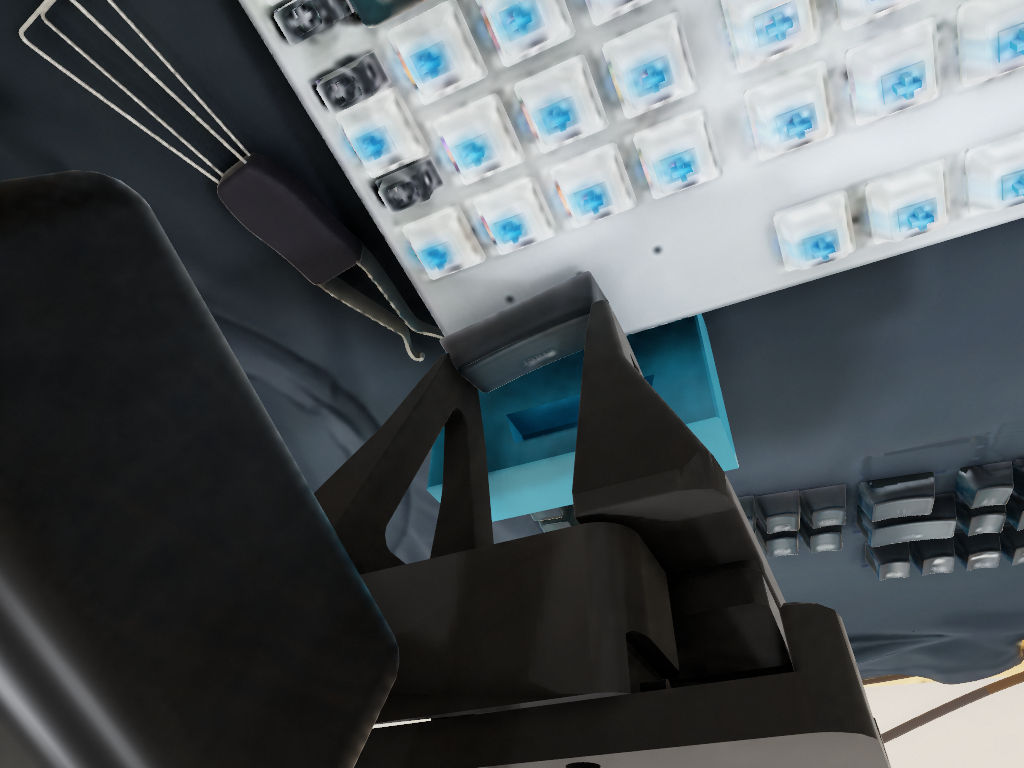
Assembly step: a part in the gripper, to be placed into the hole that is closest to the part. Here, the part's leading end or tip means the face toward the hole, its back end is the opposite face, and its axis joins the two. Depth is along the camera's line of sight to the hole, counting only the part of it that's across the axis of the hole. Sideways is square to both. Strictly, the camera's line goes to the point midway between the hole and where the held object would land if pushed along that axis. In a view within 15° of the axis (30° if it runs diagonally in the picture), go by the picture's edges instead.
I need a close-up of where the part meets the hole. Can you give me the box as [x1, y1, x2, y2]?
[420, 230, 750, 560]
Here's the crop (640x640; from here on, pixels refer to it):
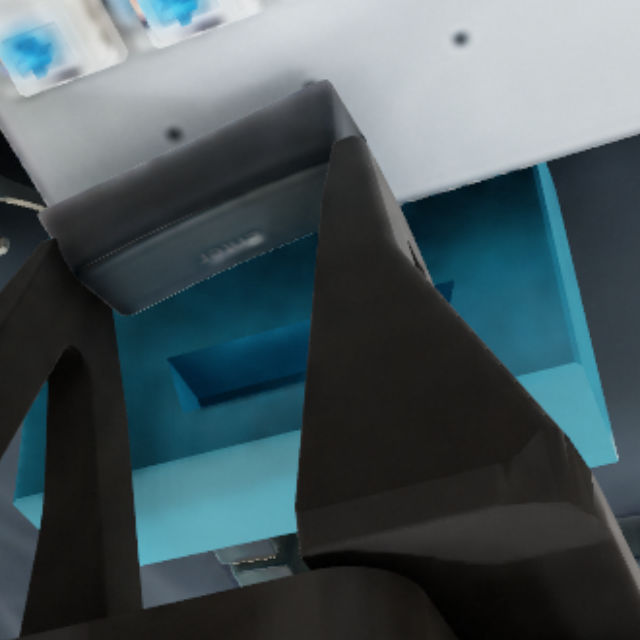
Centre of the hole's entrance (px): (306, 350)
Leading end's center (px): (241, 245)
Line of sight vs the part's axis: 38.5°
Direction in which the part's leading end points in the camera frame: [0.44, 0.45, 0.78]
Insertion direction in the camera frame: [0.42, 0.61, 0.67]
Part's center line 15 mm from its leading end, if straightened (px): (195, 170)
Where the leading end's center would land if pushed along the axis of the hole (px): (290, 324)
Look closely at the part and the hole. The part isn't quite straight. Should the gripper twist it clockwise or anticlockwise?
clockwise
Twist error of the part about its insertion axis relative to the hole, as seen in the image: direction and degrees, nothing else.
counterclockwise 7.4°
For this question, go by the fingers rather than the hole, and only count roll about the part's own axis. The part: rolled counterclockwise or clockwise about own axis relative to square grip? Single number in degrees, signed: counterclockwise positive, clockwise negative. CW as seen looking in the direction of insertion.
+6.8
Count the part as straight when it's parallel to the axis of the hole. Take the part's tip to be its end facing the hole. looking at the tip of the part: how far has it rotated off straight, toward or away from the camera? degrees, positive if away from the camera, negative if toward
+9.7°
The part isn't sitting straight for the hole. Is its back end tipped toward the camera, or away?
Toward
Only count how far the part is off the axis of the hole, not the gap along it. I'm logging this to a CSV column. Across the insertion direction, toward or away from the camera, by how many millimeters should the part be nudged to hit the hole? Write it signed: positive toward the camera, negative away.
5.9
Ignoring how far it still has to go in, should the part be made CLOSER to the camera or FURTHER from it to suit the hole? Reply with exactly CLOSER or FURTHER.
CLOSER
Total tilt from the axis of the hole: 11.0°
